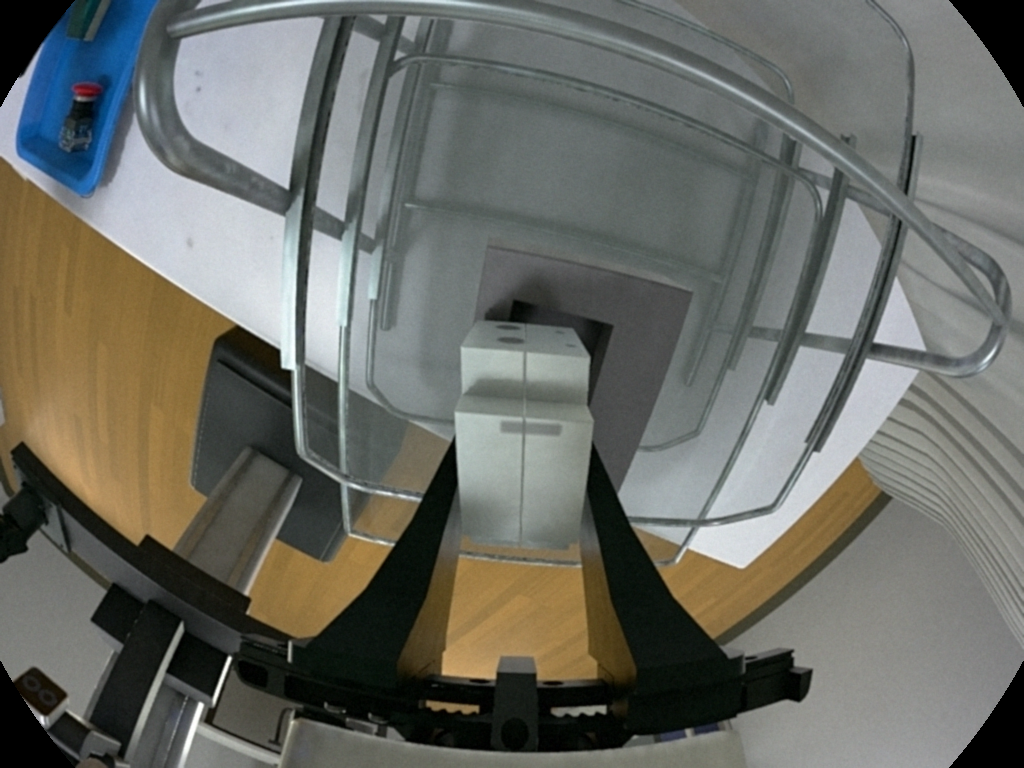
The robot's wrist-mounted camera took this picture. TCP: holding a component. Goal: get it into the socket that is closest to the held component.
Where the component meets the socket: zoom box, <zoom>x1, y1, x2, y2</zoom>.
<zoom>350, 210, 700, 560</zoom>
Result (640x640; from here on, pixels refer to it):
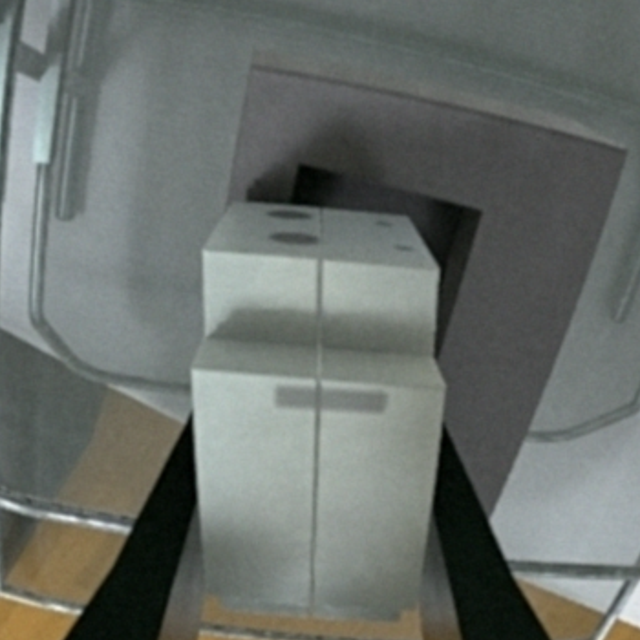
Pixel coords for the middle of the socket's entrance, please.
[351, 352]
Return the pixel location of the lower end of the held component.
[316, 370]
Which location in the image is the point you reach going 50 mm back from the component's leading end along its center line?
[314, 531]
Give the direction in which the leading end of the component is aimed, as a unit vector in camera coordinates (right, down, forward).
[0.03, -0.40, 0.92]
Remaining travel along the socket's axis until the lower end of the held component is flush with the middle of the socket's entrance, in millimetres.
6.7 mm
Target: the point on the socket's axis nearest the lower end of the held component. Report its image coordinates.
[355, 368]
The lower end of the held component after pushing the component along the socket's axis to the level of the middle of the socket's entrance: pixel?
[314, 353]
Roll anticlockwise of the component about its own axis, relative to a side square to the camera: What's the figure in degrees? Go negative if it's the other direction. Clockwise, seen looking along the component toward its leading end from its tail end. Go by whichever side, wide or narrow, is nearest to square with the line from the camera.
-1
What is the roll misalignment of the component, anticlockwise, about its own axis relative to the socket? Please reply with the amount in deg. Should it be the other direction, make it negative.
+10
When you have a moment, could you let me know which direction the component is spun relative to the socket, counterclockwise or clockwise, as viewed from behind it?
Counterclockwise
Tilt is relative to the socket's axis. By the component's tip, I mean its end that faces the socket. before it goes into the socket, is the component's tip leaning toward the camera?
no
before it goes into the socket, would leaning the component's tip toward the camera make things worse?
no
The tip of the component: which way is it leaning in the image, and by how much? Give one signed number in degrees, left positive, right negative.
-4°
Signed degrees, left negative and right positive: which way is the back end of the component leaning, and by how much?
-4°
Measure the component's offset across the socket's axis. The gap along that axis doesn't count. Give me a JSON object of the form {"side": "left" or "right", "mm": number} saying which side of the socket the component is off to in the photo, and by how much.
{"side": "left", "mm": 7.8}
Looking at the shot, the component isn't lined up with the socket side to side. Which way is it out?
Left
